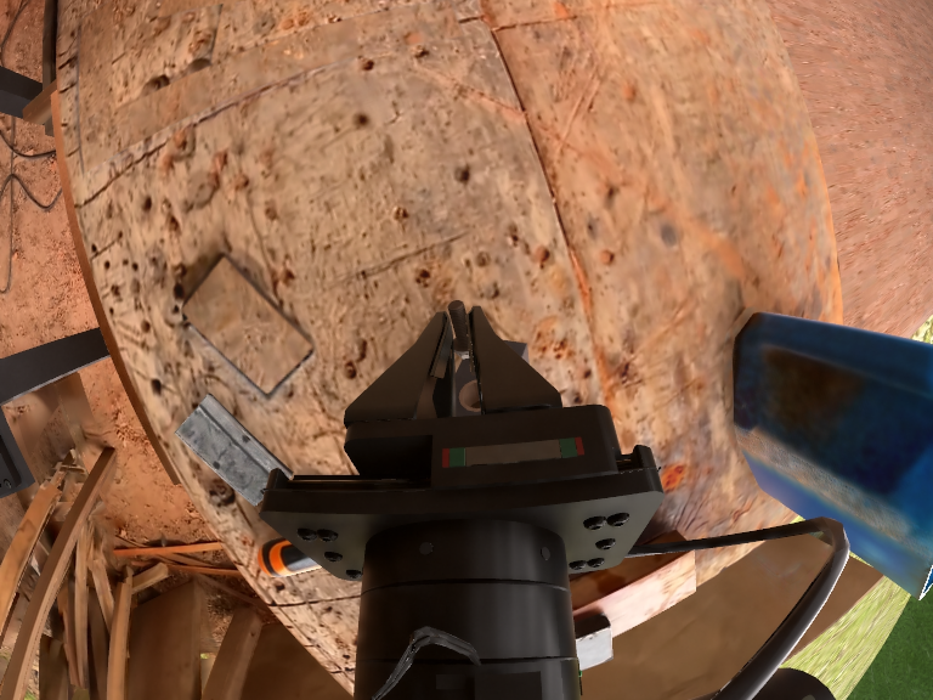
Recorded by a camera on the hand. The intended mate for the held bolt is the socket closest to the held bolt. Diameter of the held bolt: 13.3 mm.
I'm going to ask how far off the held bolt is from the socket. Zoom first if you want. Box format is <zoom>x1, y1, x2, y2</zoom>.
<zoom>390, 300, 570, 480</zoom>
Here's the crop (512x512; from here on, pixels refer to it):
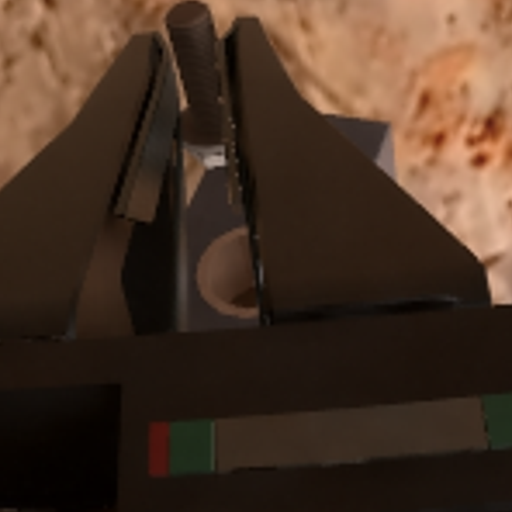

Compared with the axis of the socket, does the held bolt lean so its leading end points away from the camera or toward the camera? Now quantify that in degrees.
Toward, 8 degrees

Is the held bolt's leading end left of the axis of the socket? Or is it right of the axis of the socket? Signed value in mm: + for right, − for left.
0

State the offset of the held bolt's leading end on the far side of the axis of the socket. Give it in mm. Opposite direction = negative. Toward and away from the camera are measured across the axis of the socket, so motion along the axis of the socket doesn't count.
1
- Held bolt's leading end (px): [222, 149]
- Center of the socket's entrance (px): [252, 269]
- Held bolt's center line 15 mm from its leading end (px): [202, 73]
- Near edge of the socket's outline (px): [262, 306]
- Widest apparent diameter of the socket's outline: 93 px
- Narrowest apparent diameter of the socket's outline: 73 px
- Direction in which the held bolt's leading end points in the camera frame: [0.20, 0.76, 0.61]
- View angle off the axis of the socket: 38 degrees
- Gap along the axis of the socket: 31 mm
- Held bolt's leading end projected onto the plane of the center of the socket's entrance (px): [251, 267]
